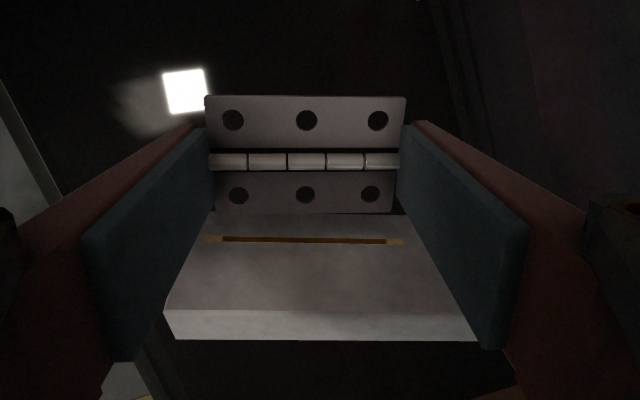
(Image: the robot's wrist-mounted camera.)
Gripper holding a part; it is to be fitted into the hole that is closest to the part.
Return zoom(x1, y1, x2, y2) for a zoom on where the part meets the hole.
zoom(140, 0, 480, 340)
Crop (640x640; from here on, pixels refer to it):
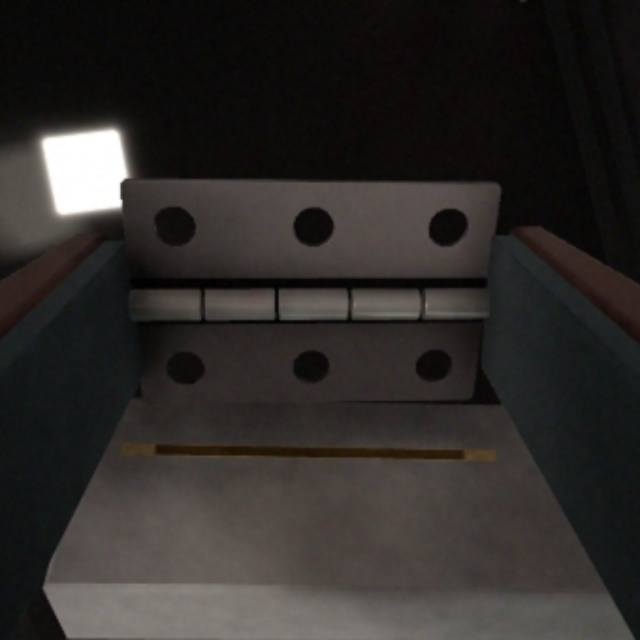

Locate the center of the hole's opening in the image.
(310, 452)

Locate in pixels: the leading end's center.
(310, 400)

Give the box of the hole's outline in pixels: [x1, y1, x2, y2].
[153, 444, 465, 459]

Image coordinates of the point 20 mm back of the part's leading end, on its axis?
(312, 275)

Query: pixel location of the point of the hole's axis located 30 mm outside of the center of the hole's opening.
(315, 312)

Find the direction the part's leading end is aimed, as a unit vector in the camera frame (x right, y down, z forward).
[-0.03, 0.87, 0.49]

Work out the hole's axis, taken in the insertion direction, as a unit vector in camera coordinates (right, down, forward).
[-0.04, 0.69, 0.73]

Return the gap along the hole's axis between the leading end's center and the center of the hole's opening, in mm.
12

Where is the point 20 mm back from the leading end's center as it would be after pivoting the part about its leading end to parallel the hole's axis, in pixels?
(313, 298)

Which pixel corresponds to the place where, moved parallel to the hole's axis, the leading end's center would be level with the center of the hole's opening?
(309, 451)

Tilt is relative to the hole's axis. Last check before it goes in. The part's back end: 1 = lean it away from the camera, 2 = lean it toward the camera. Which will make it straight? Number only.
2

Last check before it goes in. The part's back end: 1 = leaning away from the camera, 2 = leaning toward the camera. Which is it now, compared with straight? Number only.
1

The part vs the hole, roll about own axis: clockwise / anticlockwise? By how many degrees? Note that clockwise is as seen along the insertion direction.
3 deg anticlockwise

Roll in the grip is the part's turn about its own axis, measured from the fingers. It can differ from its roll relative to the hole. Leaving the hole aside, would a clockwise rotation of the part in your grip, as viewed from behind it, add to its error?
No

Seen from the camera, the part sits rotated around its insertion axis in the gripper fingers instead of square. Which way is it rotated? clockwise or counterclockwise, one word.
counterclockwise
